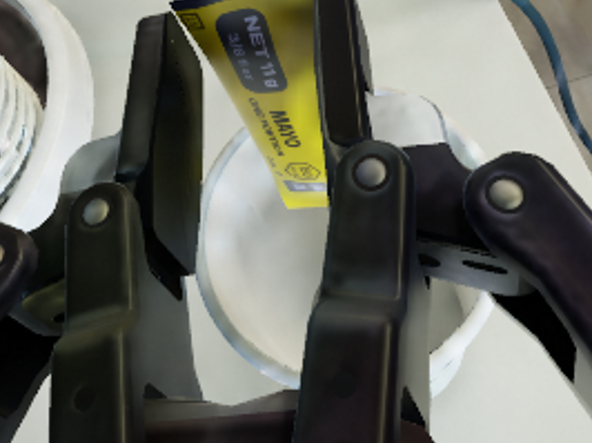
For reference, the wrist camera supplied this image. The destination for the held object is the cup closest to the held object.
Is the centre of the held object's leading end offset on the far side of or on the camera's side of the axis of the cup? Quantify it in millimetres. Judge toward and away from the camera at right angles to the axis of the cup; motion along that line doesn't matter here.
far side, 4.2 mm
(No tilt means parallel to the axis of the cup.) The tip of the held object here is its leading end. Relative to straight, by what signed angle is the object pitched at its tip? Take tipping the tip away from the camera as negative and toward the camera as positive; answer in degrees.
+3°
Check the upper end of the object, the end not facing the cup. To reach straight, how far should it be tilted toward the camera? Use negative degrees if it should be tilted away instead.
3°
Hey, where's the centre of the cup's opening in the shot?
(341, 220)
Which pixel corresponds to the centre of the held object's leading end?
(337, 205)
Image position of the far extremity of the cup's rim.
(291, 104)
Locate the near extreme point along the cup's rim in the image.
(405, 368)
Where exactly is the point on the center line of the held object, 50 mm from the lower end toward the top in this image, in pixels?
(296, 115)
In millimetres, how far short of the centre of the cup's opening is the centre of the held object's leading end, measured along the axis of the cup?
0.8 mm
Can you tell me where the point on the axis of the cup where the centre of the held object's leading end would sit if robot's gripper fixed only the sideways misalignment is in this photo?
(341, 219)
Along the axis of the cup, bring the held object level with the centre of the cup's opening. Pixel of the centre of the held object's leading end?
(338, 206)
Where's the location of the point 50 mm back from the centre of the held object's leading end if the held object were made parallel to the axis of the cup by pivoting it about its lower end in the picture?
(302, 124)
